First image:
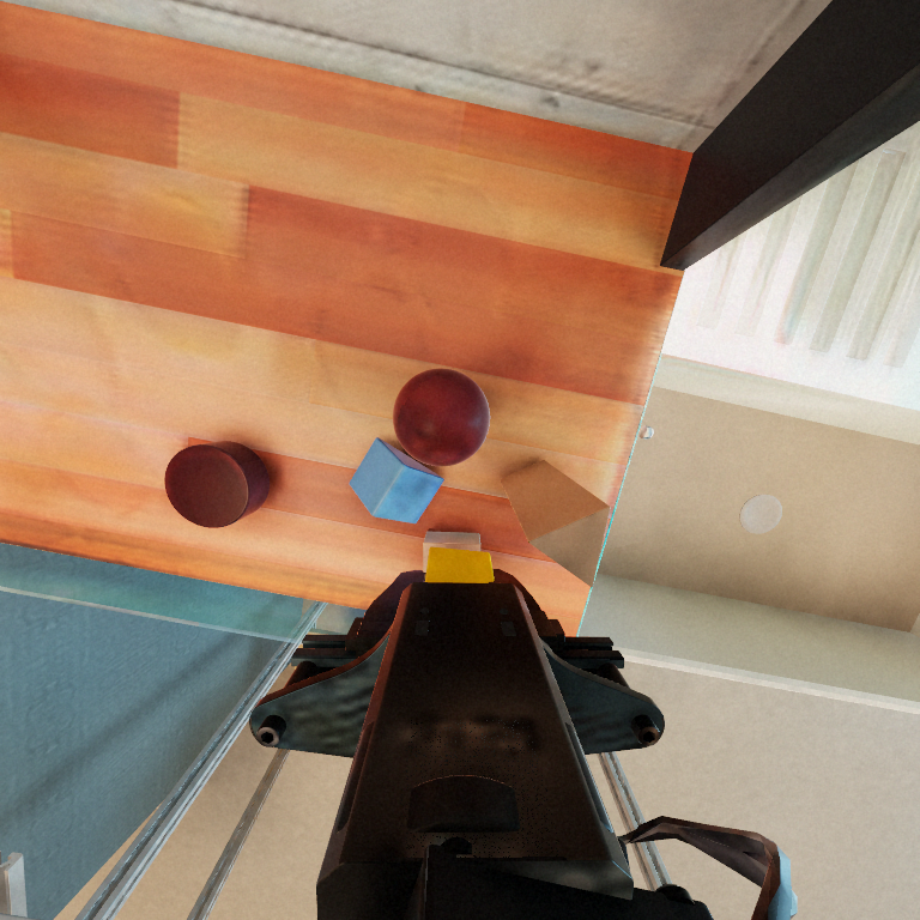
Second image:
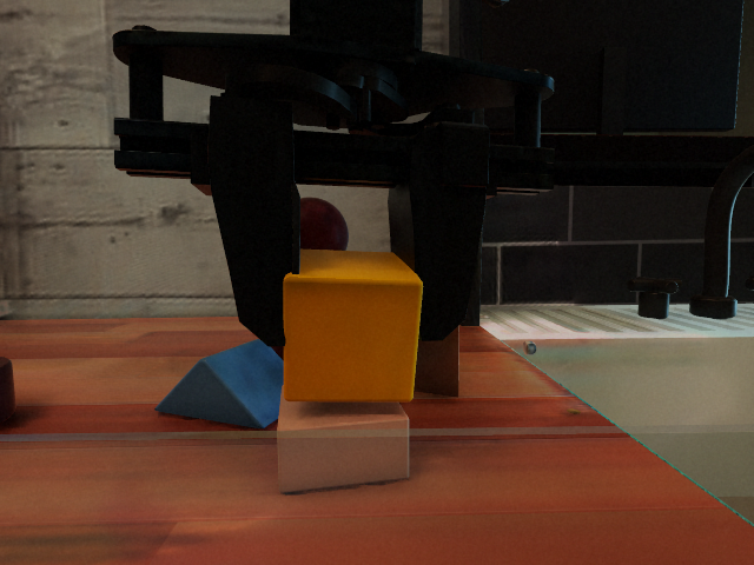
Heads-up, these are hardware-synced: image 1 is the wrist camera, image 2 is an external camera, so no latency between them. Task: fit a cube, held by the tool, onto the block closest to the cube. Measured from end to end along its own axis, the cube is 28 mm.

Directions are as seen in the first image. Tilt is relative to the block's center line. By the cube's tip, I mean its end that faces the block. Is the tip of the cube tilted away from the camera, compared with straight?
No

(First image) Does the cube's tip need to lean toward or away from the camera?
It needs to lean away from the camera.

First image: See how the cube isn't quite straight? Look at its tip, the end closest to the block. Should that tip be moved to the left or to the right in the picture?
Right

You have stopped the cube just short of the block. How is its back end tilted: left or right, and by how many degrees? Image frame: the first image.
Right, 2°

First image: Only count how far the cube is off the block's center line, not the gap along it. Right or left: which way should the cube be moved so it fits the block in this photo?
left

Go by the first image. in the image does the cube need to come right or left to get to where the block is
left

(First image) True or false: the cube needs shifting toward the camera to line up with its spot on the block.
False

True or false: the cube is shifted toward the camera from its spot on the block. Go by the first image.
True

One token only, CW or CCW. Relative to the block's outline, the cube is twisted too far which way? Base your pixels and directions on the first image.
CW

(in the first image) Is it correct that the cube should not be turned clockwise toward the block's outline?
Yes
